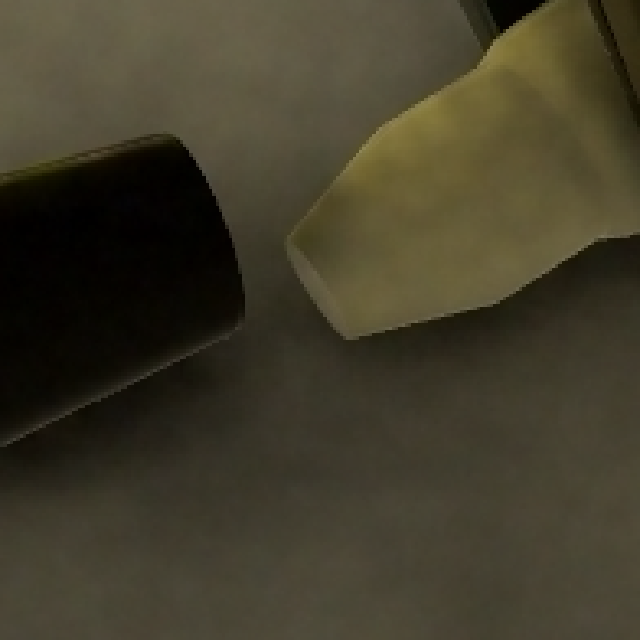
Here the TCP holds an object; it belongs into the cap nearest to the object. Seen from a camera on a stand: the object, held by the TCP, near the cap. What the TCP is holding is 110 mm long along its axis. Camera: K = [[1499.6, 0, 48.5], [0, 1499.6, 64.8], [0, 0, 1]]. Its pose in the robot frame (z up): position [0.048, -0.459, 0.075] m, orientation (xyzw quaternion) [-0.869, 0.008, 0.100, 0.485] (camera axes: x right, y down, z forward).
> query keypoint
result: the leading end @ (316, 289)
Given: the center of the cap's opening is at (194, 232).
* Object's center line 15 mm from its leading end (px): (496, 177)
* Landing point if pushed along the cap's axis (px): (233, 321)
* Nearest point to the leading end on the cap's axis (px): (275, 201)
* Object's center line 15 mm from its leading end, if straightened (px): (504, 217)

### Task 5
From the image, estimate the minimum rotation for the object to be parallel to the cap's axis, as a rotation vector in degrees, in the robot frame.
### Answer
[-5, 12, -1]

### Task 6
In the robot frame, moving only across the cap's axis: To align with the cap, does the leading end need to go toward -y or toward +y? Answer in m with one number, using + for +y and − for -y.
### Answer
0.0049

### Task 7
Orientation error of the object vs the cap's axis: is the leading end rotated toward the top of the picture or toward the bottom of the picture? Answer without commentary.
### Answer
Down

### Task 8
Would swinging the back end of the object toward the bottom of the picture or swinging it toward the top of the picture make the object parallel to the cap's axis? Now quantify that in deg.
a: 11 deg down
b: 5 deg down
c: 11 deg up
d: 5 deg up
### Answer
a

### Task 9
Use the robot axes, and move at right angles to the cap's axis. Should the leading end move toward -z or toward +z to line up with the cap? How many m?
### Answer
0.0042 m +z

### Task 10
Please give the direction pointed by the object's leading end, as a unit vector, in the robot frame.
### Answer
[-0.88, -0.42, -0.23]

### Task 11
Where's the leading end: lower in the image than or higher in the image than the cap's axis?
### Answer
Lower

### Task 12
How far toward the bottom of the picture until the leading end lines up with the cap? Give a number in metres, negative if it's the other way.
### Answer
-0.0066

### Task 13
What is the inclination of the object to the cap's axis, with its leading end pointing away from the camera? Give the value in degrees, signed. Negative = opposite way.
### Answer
8

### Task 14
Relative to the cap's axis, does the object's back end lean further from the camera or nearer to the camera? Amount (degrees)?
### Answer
8 deg nearer
